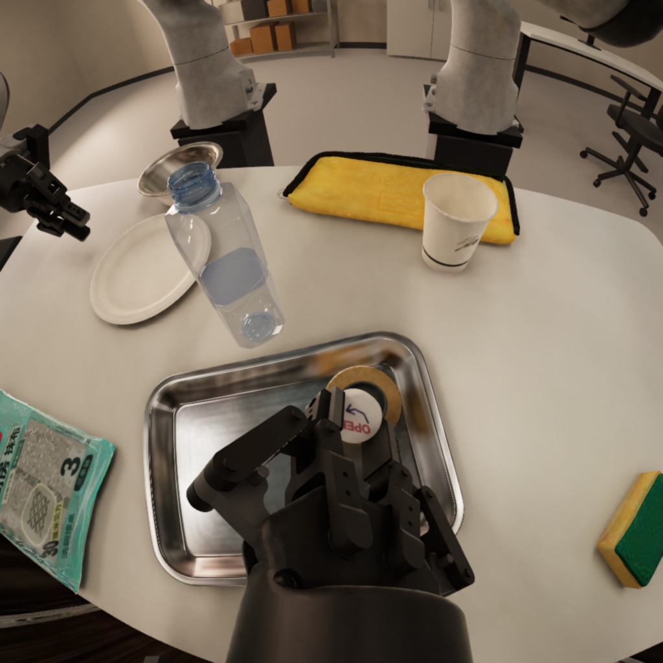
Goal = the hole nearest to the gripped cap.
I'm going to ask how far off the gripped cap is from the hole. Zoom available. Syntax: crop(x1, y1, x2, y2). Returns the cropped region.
crop(280, 330, 410, 460)
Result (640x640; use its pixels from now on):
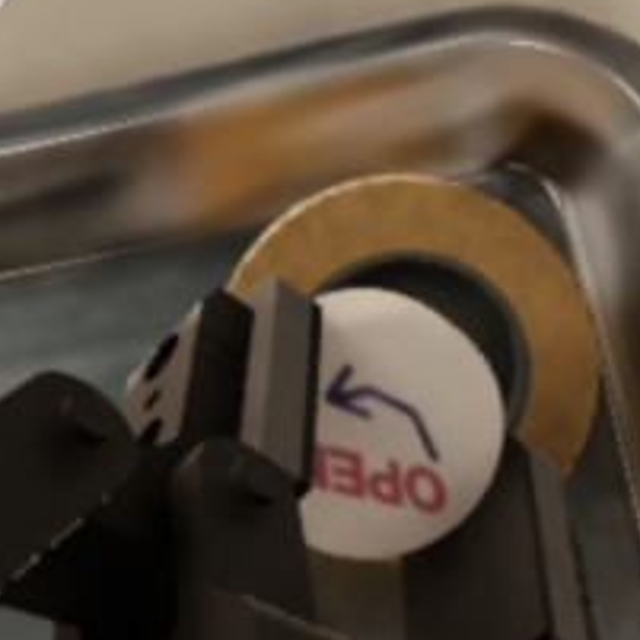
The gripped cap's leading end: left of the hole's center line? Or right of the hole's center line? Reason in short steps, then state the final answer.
Leading end at x=353, y=412, hole at x=405, y=375
Gap along the axis ≈ 34.3 mm
Pushed straight in, it lands at x=345, y=370
Its miss has a component of 60.2 px left
Scale that way ≈ 6.89 px/mm
Offset = 60.2 / 6.89 = 8.7 mm
So: Left
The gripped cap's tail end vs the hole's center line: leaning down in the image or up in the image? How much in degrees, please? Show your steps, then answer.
Leading end at x=353, y=412
10 mm back along its center line: x=376, y=436
If it were straight, that would be at x=357, y=427
The difference has a component of 9.0 px down in the image
At about 8.23 px/mm, that's 9.0 / 8.23 = 1.1 mm
Its tail end leans asin(1.1 / 10) = 6° that way, so its leading end points up in the image
So: Down, 6 degrees
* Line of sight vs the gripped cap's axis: 23 degrees
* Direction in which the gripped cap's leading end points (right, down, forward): [-0.21, -0.05, 0.98]
